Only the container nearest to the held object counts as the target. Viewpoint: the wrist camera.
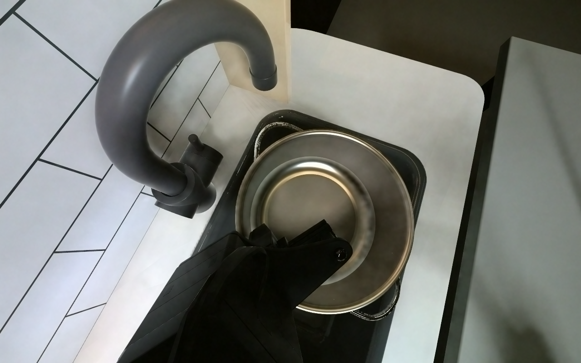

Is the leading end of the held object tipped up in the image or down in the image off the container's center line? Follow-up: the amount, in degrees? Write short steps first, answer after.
Leading end at (312, 217)
50 mm back along its center line: (327, 212)
If it were straight, that would be at (318, 209)
The difference has a component of 3.2 px down in the image
At about 1.48 px/mm, that's 3.2 / 1.48 = 2.2 mm
Its rear end leans asin(2.2 / 50) = 3° that way, so its leading end points up in the image
So: up, 3°
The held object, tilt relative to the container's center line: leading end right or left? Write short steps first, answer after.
Leading end at (312, 217)
50 mm back along its center line: (327, 212)
If it were straight, that would be at (318, 209)
The difference has a component of 9.2 px right
At about 1.48 px/mm, that's 9.2 / 1.48 = 6.2 mm
Its rear end leans asin(6.2 / 50) = 7° that way, so its leading end points left
So: left
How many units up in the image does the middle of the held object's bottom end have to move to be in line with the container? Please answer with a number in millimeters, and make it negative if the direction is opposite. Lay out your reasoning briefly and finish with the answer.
Leading end at (312, 217), container at (305, 237)
Gap along the axis ≈ 6.2 mm
Pushed straight in, it lands at (311, 218)
Its miss has a component of 19.2 px up in the image
Scale that way ≈ 1.11 px/mm
Offset = 19.2 / 1.11 = 17.3 mm
So: -17.3
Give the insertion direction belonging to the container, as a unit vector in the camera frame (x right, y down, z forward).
[0.01, 0.27, 0.96]
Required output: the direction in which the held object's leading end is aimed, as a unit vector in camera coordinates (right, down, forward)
[-0.11, 0.22, 0.97]
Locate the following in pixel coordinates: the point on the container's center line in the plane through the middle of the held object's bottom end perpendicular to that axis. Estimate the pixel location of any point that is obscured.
(306, 237)
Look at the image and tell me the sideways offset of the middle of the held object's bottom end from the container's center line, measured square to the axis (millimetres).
18.3 mm
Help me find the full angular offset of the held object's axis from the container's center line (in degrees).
8°
